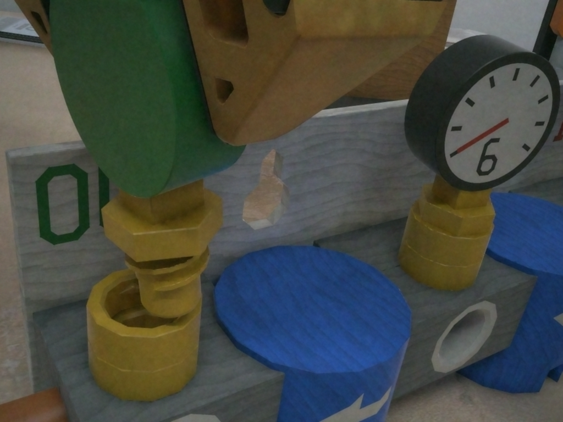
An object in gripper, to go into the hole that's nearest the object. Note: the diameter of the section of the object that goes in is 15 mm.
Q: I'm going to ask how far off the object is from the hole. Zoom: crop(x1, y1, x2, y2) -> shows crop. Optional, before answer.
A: crop(50, 80, 370, 400)
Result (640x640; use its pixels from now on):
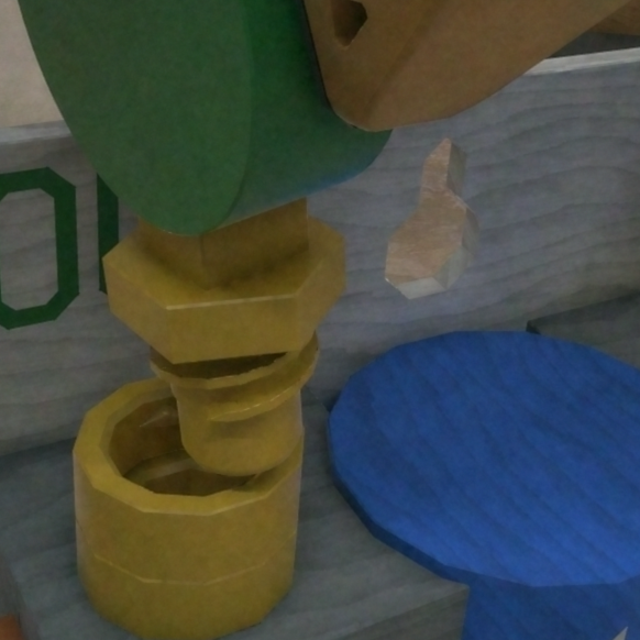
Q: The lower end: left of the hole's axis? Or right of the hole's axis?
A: Right
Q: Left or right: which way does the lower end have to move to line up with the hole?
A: Left
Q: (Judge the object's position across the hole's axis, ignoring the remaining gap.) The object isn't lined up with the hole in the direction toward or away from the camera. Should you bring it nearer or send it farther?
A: Farther
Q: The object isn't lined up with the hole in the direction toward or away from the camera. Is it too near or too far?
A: Too near
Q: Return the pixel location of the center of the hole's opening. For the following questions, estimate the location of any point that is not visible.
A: [192, 437]
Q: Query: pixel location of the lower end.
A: [243, 443]
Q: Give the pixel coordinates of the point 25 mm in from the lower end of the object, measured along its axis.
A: [228, 275]
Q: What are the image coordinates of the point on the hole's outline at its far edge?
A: [195, 386]
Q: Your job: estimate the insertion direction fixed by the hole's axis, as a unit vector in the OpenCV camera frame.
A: [-0.12, 0.86, 0.50]
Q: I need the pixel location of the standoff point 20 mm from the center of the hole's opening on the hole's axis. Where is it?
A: [194, 309]
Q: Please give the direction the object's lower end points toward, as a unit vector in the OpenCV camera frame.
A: [-0.02, 0.86, 0.52]
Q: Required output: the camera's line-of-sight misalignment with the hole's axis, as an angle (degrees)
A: 51.2
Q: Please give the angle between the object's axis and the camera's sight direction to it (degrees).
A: 51.3
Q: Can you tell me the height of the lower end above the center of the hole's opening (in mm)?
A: 3.9
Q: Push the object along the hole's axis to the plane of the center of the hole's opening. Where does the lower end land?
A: [242, 467]
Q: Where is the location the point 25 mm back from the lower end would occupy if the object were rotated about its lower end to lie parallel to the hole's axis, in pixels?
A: [251, 275]
